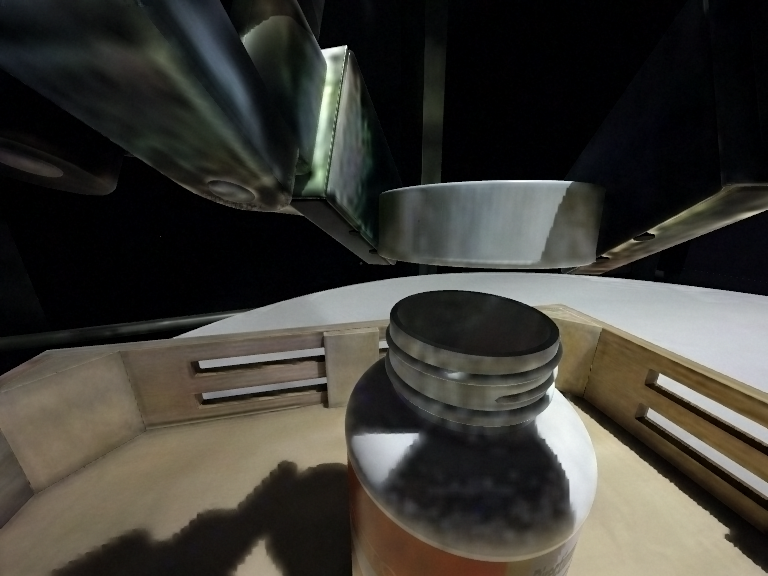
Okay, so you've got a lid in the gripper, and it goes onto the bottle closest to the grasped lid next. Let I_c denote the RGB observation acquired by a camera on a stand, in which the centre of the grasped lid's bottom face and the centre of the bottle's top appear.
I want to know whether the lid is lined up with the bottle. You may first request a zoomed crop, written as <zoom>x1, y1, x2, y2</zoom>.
<zoom>340, 120, 630, 410</zoom>
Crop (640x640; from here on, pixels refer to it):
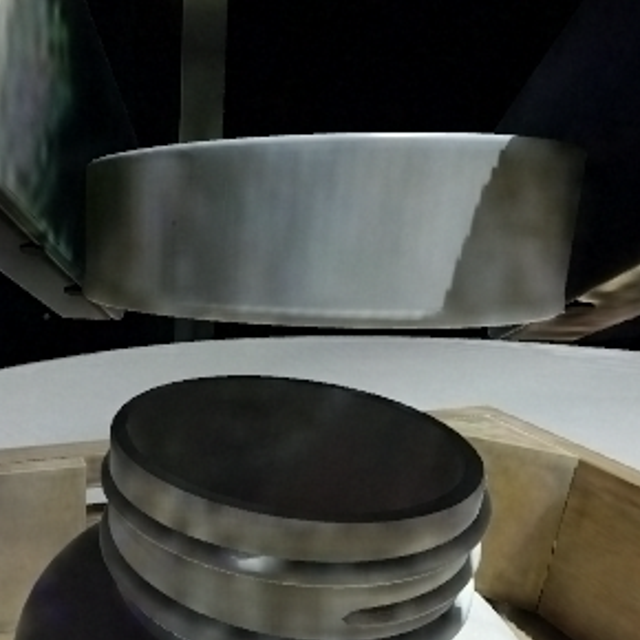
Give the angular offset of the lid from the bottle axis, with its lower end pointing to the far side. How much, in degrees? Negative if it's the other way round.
-5
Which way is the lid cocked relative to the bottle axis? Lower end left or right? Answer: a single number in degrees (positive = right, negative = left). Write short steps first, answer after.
Lower end at (296, 295)
10 mm back along its center line: (304, 183)
If it were straight, that would be at (308, 183)
The difference has a component of 3.4 px left
At about 11.85 px/mm, that's 3.4 / 11.85 = 0.3 mm
Its top leans asin(0.3 / 10) = 2° that way, so its lower end points right
Answer: 2
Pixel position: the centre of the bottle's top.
(283, 429)
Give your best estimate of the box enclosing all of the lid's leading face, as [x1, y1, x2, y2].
[83, 279, 563, 329]
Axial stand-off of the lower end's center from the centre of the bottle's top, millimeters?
13.4 mm
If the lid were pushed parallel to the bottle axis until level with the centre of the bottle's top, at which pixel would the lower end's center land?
(281, 428)
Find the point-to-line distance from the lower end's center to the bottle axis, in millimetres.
0.2
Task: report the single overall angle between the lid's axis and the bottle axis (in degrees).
5
